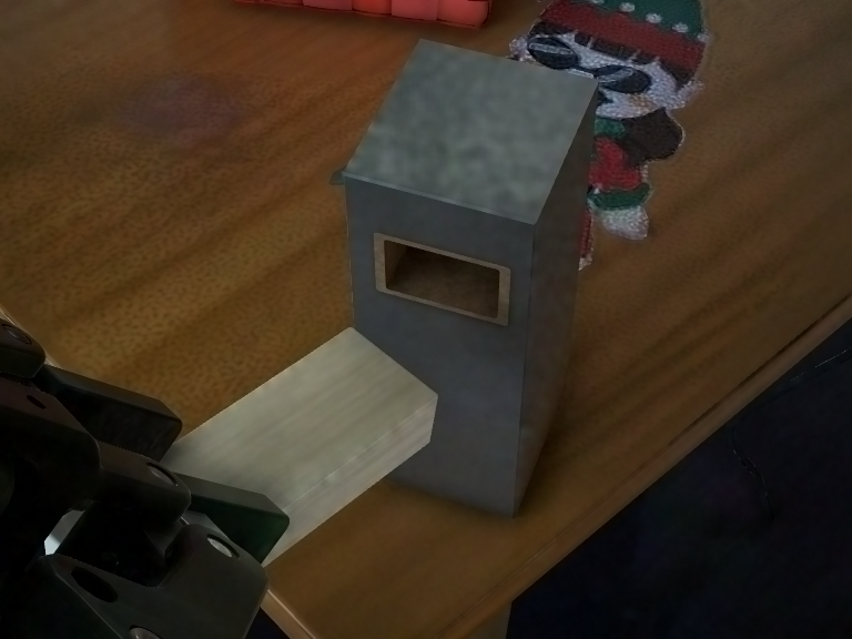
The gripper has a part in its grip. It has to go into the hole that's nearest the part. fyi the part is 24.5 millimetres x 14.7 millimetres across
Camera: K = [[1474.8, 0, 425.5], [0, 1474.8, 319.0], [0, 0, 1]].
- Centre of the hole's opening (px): (441, 279)
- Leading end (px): (390, 383)
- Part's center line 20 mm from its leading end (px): (318, 434)
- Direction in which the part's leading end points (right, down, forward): [0.68, -0.47, 0.57]
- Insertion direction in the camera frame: [0.35, -0.72, 0.60]
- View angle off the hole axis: 51°
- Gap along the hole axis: 0.028 m
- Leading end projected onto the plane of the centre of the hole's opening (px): (438, 286)
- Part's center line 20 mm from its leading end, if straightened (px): (353, 461)
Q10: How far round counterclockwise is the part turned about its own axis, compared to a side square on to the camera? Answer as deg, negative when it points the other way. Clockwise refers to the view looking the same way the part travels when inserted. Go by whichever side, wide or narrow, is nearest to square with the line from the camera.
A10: 29
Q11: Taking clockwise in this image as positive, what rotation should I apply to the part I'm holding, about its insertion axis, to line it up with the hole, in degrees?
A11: -4°
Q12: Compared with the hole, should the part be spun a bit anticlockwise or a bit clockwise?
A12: anticlockwise
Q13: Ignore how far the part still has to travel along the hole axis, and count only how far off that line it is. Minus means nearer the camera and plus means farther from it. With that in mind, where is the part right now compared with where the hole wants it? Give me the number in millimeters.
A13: +2 mm
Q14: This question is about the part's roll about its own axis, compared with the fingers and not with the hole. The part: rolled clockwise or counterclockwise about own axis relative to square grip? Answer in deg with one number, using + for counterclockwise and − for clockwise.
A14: -1
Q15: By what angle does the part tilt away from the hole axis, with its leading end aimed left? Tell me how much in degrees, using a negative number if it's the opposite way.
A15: -24
